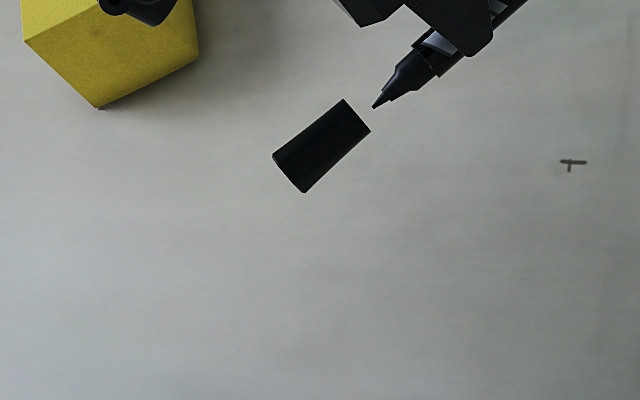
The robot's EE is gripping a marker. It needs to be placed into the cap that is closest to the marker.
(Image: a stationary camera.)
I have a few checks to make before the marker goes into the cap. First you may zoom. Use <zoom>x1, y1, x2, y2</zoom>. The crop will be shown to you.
<zoom>320, 10, 460, 150</zoom>
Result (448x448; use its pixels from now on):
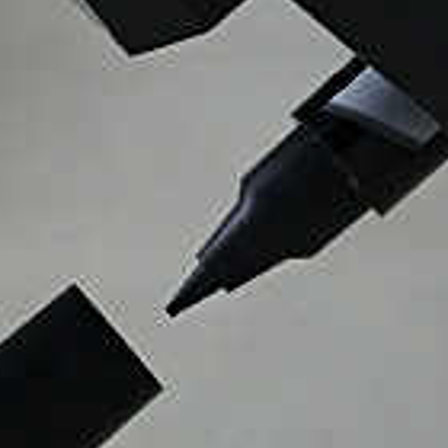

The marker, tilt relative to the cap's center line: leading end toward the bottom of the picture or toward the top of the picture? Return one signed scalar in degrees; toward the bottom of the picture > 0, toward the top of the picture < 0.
1
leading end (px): (168, 313)
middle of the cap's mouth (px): (119, 336)
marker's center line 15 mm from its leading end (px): (276, 217)
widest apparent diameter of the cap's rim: 117 px
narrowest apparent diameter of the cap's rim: 2 px
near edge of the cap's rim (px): (119, 335)
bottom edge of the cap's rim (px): (158, 381)
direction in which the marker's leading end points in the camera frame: [-0.75, 0.66, 0.06]
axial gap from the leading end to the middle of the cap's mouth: 5.4 mm
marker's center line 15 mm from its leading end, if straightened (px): (278, 219)
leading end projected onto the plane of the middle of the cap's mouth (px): (128, 347)
